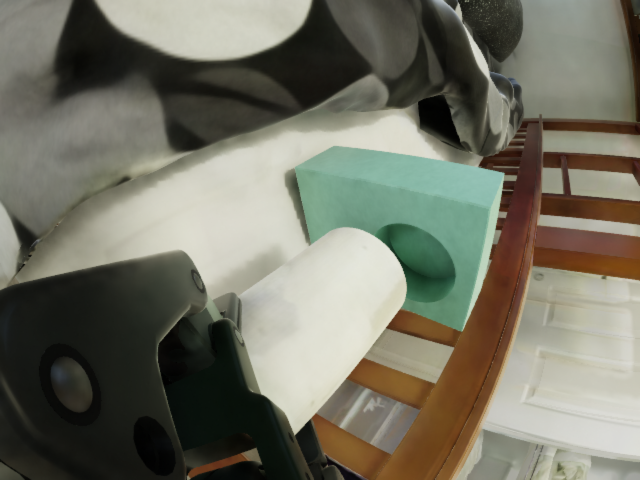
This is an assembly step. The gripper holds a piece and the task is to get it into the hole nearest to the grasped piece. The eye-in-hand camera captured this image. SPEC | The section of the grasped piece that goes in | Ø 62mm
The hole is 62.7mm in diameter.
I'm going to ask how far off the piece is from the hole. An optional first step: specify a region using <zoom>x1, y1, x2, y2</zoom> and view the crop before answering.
<zoom>210, 90, 540, 420</zoom>
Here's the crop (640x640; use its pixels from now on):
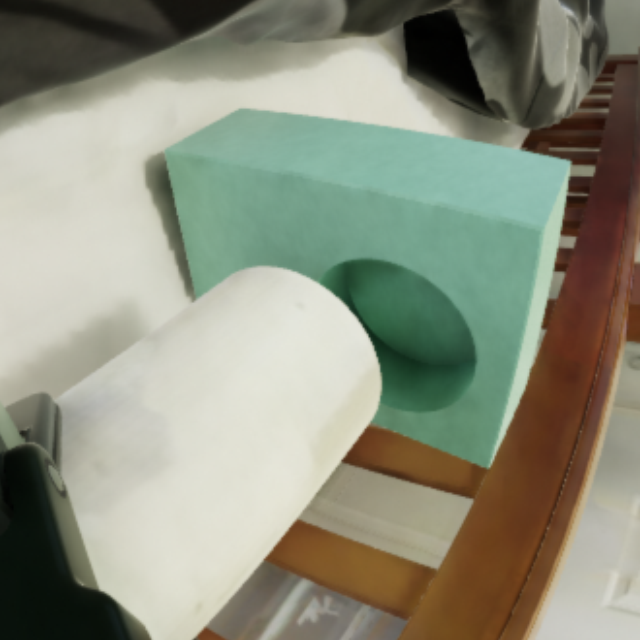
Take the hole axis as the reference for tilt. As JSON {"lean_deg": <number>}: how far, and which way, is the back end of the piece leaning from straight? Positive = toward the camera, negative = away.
{"lean_deg": 7}
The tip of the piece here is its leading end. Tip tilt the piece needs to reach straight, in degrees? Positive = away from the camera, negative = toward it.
-7°
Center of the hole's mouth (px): [388, 341]
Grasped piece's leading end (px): [289, 359]
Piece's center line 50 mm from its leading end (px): [182, 460]
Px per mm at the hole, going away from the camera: 2.1
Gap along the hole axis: 31.3 mm
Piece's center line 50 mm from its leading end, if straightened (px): [180, 473]
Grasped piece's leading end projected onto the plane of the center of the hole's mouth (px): [340, 303]
